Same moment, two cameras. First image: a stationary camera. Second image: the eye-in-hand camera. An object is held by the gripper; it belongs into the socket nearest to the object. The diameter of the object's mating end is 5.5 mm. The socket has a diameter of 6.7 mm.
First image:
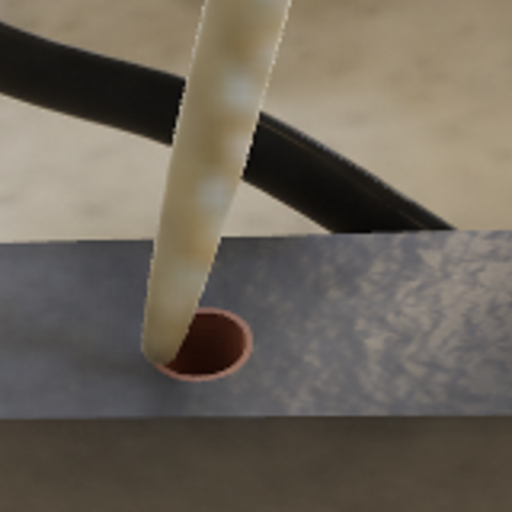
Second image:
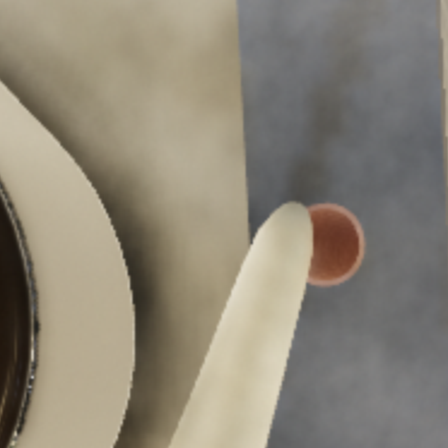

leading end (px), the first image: (157, 359)
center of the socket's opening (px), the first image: (200, 343)
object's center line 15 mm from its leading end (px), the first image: (202, 176)
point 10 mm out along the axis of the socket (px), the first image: (190, 242)
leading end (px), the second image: (294, 214)
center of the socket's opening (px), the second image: (325, 244)
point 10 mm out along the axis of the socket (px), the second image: (289, 237)
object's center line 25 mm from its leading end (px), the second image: (276, 267)
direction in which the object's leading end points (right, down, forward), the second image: [-0.07, -0.32, 0.94]
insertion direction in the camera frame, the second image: [0.20, -0.06, 0.98]
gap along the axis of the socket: 0.9 mm
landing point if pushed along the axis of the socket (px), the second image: (297, 214)
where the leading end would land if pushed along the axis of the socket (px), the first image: (158, 368)

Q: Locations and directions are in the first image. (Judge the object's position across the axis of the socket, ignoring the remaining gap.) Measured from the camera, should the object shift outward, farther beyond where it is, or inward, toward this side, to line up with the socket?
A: Outward

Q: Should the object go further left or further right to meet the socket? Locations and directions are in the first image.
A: right

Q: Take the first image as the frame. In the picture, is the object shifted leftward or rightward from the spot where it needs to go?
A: It's shifted leftward.

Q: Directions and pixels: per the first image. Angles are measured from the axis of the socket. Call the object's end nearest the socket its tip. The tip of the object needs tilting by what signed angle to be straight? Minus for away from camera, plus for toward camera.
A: -12°

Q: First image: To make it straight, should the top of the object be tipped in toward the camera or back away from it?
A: It should be tipped 12 degrees in toward the camera.

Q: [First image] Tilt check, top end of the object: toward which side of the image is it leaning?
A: Right

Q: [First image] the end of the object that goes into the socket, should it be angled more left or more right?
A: right

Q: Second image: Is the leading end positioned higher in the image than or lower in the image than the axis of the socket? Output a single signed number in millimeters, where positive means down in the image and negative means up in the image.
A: -2.2

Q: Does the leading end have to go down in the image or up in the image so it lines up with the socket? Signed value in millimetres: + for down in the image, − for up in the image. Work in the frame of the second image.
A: 2.2

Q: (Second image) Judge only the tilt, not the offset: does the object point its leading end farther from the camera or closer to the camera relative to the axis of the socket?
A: farther

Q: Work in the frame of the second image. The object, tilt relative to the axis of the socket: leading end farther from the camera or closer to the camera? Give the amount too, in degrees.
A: 18 degrees farther
